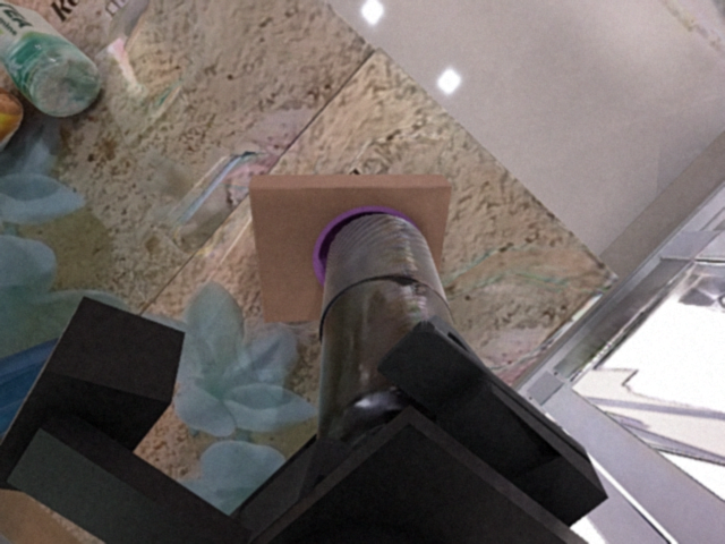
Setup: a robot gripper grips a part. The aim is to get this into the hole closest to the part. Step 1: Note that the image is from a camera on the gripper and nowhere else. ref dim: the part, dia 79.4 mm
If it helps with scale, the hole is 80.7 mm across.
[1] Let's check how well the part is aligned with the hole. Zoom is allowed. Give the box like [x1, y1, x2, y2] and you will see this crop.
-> [210, 144, 610, 544]
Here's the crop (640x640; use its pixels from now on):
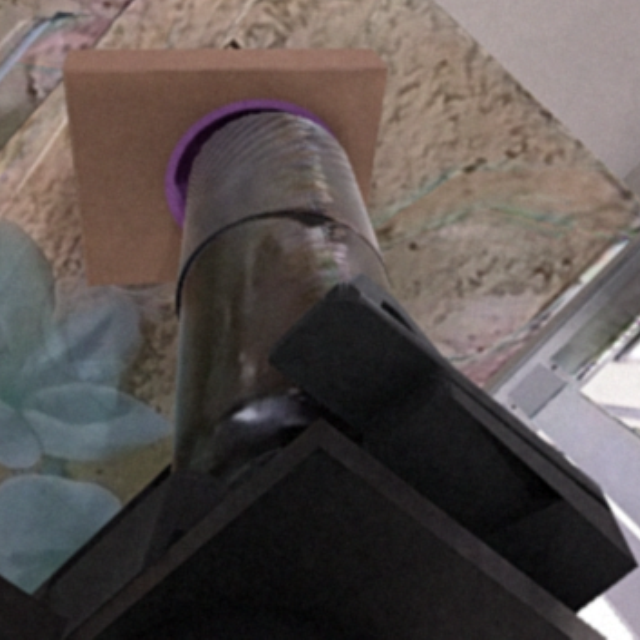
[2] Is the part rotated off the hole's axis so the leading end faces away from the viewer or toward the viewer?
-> Away
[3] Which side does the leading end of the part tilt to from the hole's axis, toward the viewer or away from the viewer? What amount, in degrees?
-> 6° away
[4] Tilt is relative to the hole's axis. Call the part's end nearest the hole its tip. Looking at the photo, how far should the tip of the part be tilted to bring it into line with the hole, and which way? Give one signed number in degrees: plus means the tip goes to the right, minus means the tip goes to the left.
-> -5°
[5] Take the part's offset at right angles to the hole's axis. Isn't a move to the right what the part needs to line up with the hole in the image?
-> No
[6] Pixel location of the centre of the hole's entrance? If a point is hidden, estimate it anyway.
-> [256, 184]
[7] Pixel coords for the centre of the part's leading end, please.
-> [270, 190]
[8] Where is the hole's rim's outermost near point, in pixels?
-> [235, 111]
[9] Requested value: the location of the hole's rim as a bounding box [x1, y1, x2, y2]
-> [174, 107, 336, 250]
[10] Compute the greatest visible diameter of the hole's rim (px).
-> 164
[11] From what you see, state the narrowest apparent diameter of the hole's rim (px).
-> 140
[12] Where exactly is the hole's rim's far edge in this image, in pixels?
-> [275, 247]
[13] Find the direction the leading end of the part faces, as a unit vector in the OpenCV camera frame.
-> [-0.02, -0.46, 0.89]
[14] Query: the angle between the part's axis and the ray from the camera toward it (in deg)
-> 26
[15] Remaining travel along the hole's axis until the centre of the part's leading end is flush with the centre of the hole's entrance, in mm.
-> 7.9 mm
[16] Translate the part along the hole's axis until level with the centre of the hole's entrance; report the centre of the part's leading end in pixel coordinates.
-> [268, 182]
